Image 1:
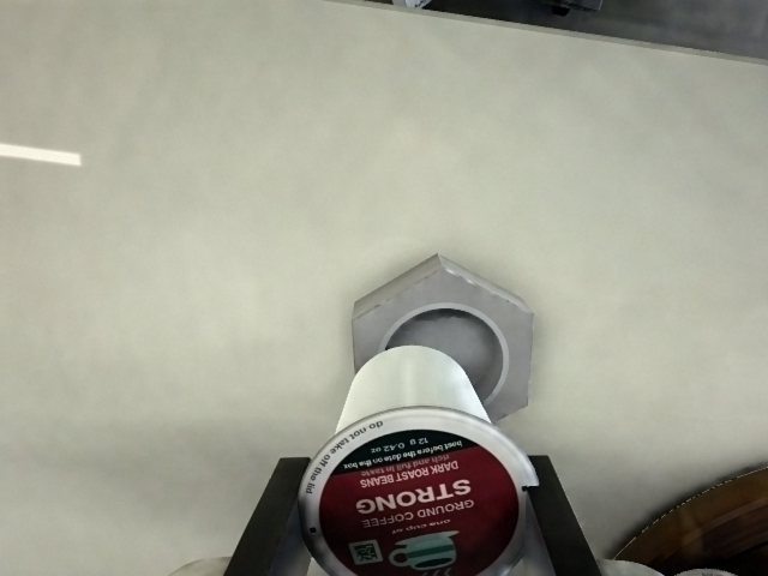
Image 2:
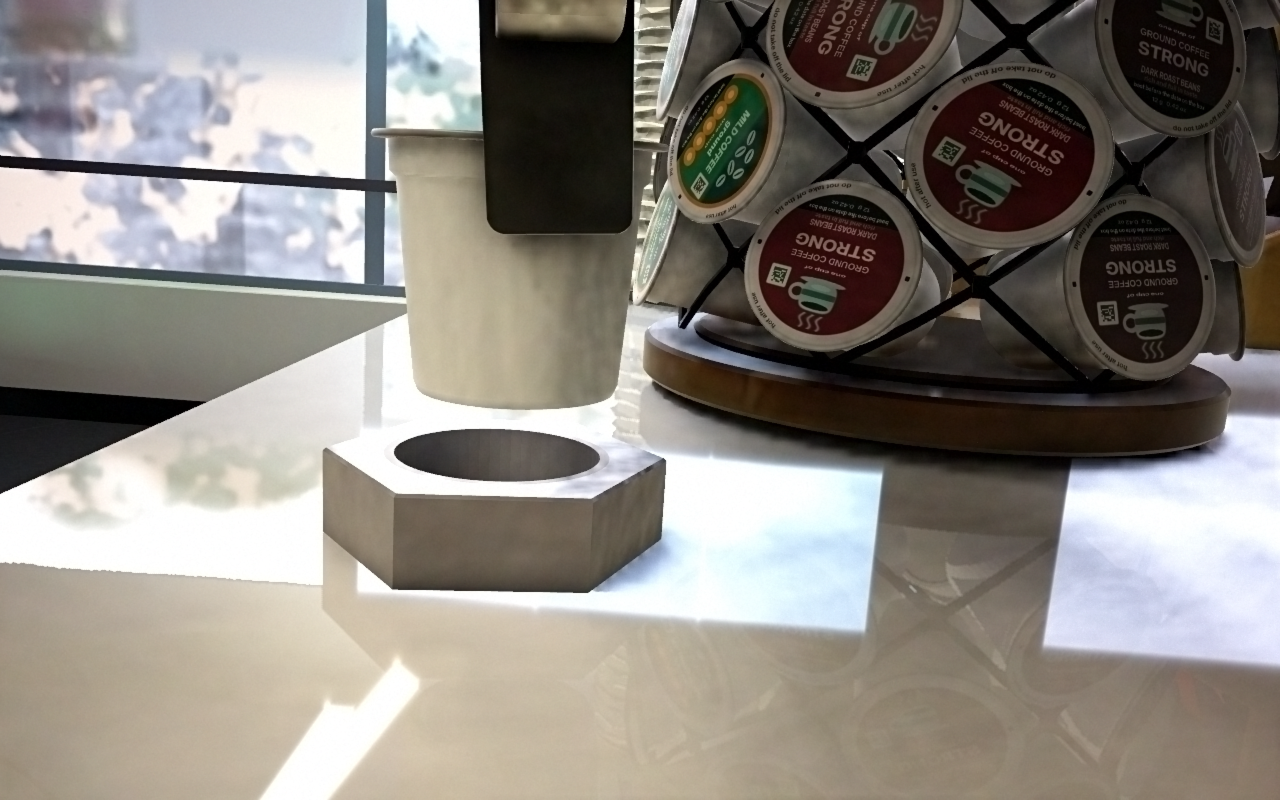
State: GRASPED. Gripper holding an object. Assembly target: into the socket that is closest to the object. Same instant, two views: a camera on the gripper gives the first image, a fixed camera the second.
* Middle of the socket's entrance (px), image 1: (442, 365)
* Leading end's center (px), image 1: (410, 399)
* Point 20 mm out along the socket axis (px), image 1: (450, 399)
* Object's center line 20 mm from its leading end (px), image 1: (413, 441)
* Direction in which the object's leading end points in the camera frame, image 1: [0.01, -0.31, 0.95]
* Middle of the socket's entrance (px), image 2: (498, 452)
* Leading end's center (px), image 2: (516, 390)
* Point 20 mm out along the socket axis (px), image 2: (501, 350)
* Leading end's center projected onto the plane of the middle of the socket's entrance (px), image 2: (512, 468)
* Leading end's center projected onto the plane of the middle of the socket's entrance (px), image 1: (408, 374)
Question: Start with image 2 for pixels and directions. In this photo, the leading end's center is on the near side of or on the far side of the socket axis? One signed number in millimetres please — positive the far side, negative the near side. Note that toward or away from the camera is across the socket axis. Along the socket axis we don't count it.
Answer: -11.2
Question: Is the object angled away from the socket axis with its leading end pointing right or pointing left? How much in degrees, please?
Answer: 0.8° right
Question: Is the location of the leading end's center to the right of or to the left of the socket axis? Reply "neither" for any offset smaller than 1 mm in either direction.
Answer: Right
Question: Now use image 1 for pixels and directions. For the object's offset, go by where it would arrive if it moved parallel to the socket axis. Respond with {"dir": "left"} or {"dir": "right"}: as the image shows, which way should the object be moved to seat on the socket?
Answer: {"dir": "right"}
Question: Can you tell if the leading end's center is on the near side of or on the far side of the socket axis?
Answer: Far side
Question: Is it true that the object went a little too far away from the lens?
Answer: Yes
